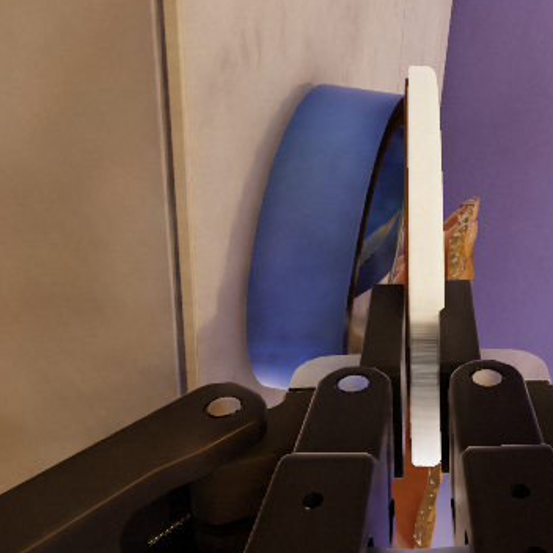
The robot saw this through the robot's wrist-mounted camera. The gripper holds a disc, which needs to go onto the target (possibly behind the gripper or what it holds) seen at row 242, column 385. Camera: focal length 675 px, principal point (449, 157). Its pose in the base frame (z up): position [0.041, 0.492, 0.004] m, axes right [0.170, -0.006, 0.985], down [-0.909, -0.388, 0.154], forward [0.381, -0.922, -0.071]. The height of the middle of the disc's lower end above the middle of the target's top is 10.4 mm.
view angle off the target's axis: 82°

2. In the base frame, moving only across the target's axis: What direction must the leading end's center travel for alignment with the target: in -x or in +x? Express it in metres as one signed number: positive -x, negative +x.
-0.009
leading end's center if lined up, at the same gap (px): (418, 248)
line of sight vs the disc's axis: 89°

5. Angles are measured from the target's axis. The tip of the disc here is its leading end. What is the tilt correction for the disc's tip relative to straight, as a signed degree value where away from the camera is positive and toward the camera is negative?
+6°

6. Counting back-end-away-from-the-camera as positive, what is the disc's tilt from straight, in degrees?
6 degrees

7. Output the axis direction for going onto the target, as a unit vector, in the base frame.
[0.00, 0.00, -1.00]
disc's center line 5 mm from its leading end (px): (425, 257)

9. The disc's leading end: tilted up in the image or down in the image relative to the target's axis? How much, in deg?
10° down

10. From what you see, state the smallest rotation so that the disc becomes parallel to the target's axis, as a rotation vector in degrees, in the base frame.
[-3, -11, 0]

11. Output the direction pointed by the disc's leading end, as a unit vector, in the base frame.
[-0.20, 0.05, -0.98]

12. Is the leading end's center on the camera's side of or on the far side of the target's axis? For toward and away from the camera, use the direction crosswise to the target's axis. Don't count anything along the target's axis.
camera's side
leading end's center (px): (407, 257)
